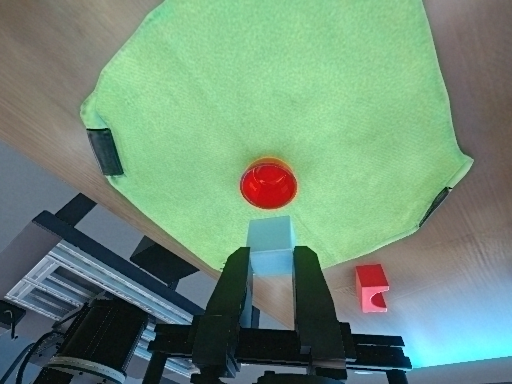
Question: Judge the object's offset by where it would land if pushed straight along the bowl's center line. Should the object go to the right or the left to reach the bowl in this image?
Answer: The left
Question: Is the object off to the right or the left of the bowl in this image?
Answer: The right
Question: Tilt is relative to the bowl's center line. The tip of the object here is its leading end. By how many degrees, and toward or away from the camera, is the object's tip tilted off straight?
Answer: 4 degrees, toward the camera.
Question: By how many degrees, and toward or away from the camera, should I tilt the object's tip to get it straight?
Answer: 4 degrees, away from the camera.
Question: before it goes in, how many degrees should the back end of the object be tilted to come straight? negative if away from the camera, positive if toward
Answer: +4°
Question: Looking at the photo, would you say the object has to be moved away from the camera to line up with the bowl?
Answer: Yes
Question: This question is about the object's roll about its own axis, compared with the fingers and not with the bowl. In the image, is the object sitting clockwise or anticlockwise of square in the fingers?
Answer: anticlockwise
